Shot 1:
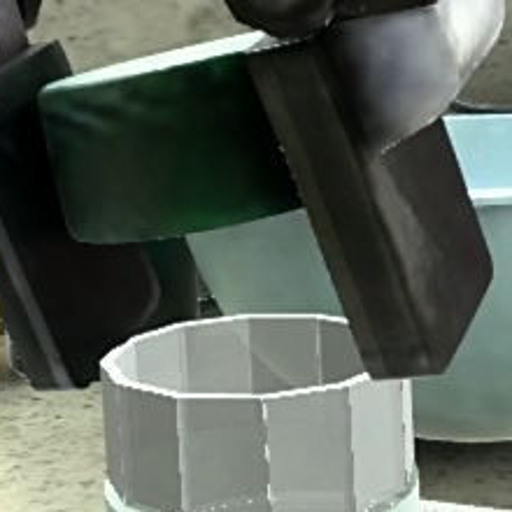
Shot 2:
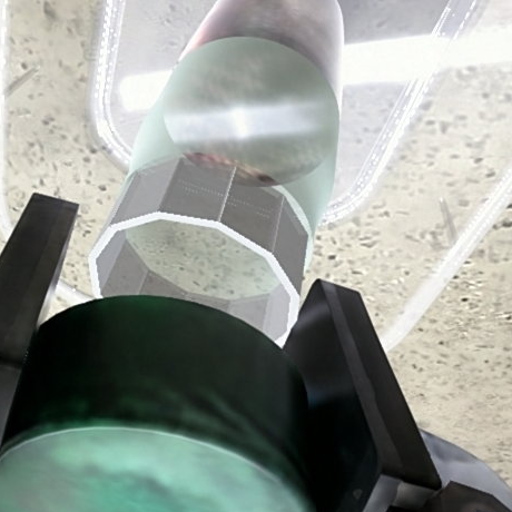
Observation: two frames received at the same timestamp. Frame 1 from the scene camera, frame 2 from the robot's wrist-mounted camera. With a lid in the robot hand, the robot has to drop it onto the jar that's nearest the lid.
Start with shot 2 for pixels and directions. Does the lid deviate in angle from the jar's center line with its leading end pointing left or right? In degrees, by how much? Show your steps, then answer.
Leading end at [159, 396]
10 mm back along its center line: [150, 464]
If it were straight, that would be at [138, 464]
The difference has a component of 11.9 px right
At about 7.83 px/mm, that's 11.9 / 7.83 = 1.5 mm
Its back end leans asin(1.5 / 10) = 9° that way, so its leading end points left
So: Left, 9°
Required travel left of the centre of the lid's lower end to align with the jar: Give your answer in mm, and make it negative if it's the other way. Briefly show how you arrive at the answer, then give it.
Leading end at [159, 396], jar at [189, 295]
Gap along the axis ≈ 18.8 mm
Pushed straight on, it lands at [191, 295]
Its miss has a component of 1.5 px right
Scale that way ≈ 6.09 px/mm
Offset = 1.5 / 6.09 = 0.2 mm
So: +0.2
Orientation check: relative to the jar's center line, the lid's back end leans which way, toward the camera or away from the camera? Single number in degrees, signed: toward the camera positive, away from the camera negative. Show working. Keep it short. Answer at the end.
If it were straight, the lid would be seen about 60° from end-on
It's seen about 56° from end-on
Its back end leans 60 - 56 = 4° toward the camera, so its leading end points away from the camera
So: +4
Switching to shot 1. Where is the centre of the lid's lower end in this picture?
[243, 193]
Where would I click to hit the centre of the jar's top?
[254, 351]
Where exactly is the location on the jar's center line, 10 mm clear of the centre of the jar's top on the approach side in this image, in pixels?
[249, 268]
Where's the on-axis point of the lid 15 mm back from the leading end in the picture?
[213, 68]
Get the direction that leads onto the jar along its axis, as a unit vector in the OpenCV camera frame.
[0.06, 1.00, 0.07]
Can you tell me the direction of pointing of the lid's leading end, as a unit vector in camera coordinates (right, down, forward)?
[0.23, 0.97, 0.08]
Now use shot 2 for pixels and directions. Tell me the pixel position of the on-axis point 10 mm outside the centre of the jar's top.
[173, 345]
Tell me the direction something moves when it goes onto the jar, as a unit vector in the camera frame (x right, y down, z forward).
[0.28, -0.56, 0.78]
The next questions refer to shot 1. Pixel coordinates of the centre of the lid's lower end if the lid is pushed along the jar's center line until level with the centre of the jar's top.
[252, 352]
